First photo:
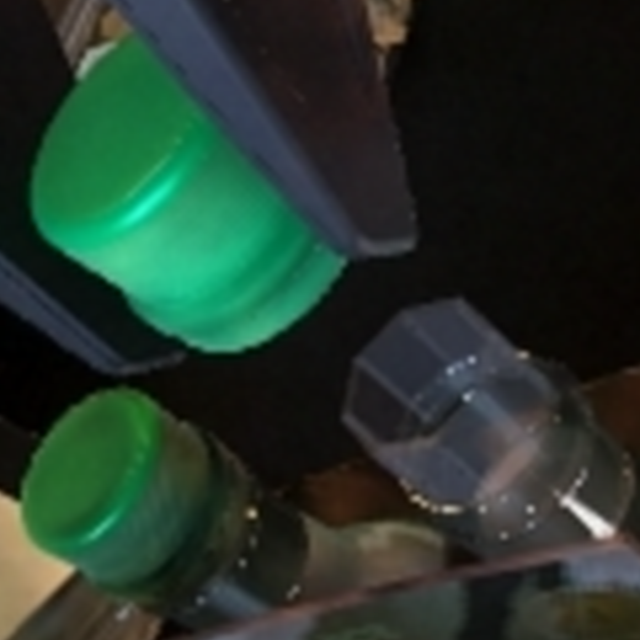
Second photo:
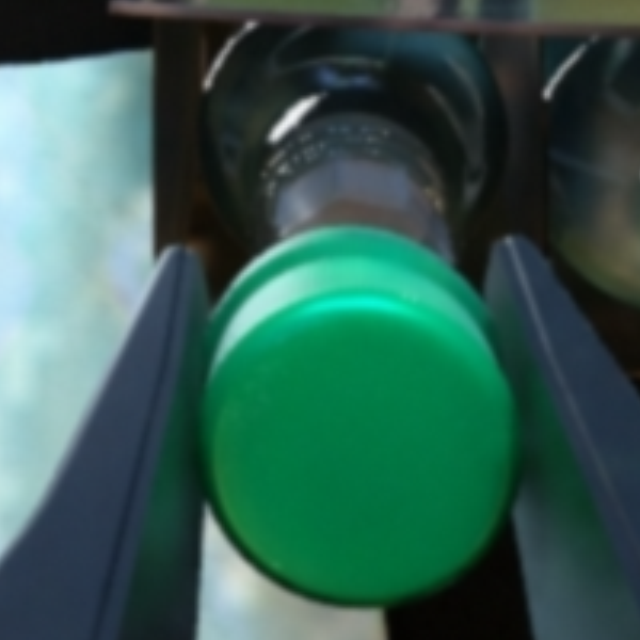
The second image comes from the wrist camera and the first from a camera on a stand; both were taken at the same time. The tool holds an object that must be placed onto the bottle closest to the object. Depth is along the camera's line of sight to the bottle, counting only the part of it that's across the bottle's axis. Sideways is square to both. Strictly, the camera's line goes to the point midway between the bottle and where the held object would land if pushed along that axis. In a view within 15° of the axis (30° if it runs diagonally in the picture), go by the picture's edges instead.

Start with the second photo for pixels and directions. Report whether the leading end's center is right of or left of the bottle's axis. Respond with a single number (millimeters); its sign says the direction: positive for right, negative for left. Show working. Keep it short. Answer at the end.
Leading end at (349, 367), bottle at (357, 279)
Gap along the axis ≈ 28.5 mm
Pushed straight on, it lands at (347, 266)
Its miss has a component of 9.3 px left
Scale that way ≈ 9.28 px/mm
Offset = 9.3 / 9.28 = 1.0 mm
Answer: -1.0

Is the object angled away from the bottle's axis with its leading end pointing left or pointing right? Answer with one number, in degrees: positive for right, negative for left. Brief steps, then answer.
Leading end at (349, 367)
10 mm back along its center line: (354, 409)
If it were straight, that would be at (351, 413)
The difference has a component of 3.3 px right
At about 12.3 px/mm, that's 3.3 / 12.3 = 0.3 mm
Its tail end leans asin(0.3 / 10) = 2° that way, so its leading end points left
Answer: -2

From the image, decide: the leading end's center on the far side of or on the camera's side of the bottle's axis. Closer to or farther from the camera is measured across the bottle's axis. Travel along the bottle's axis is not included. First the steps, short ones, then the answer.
The second photo: leading end at (349, 367), bottle at (357, 279)
The first photo: leading end at (266, 238), bottle at (416, 375)
Let g be the gap along the axis, d the offset away from the second photo's camera, and s the offset to the right in the second photo
s ≈ -1.0 mm
In the second photo it looks 7.5 mm out along the axis: 0.31 g + 0.95 d + 0.01 s = 7.5
In the first photo it looks 19.8 mm out along the axis: 0.74 g + 0.55 d + 0.39 s = 19.8
Solving: g = 28.3 mm, d = -1.3 mm
Answer: Camera's side
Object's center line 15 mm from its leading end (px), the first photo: (159, 150)
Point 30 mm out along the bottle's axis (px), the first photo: (250, 223)
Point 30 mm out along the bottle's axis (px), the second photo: (362, 389)
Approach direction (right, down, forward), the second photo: [0.10, -0.10, 0.99]
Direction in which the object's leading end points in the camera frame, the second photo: [0.08, -0.07, 0.99]
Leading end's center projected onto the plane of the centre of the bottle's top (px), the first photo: (423, 382)

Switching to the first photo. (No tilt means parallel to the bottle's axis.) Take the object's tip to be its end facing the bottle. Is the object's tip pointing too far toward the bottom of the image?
No

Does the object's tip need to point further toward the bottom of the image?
Yes
